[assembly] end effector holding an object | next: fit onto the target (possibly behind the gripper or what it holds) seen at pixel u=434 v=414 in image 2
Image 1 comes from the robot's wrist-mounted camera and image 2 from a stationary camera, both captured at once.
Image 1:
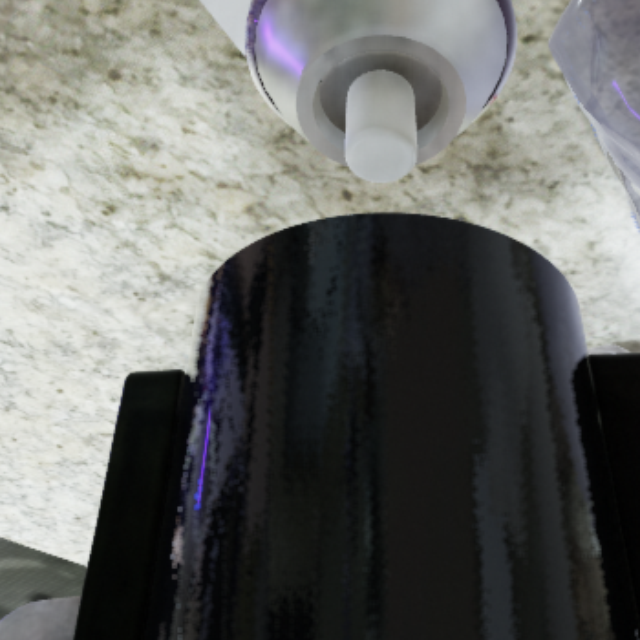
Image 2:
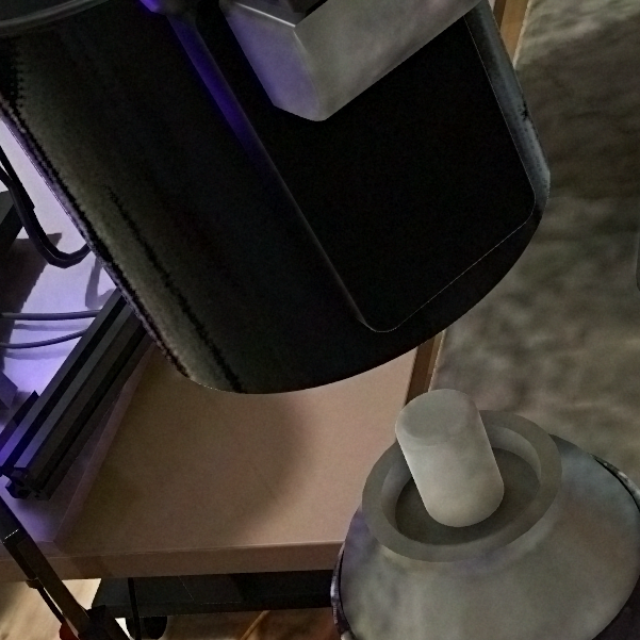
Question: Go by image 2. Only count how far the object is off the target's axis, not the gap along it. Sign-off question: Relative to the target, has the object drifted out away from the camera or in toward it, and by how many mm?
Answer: In toward the camera, 1 mm

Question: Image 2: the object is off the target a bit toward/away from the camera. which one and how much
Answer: toward, 1 mm

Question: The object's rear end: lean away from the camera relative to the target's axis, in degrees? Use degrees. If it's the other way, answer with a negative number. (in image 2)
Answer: -1

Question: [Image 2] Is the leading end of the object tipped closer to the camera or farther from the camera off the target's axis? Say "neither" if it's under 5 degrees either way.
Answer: neither

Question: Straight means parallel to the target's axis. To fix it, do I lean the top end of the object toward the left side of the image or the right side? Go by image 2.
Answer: Right side

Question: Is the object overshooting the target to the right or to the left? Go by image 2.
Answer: left
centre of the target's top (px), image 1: (381, 159)
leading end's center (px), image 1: (385, 334)
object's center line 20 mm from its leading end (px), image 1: (386, 475)
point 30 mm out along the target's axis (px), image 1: (383, 301)
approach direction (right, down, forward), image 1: [0.04, -0.67, 0.74]
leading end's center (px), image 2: (341, 236)
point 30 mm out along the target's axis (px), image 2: (369, 243)
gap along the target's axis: 33 mm
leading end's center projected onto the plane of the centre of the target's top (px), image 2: (416, 427)
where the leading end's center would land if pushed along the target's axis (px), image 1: (383, 174)
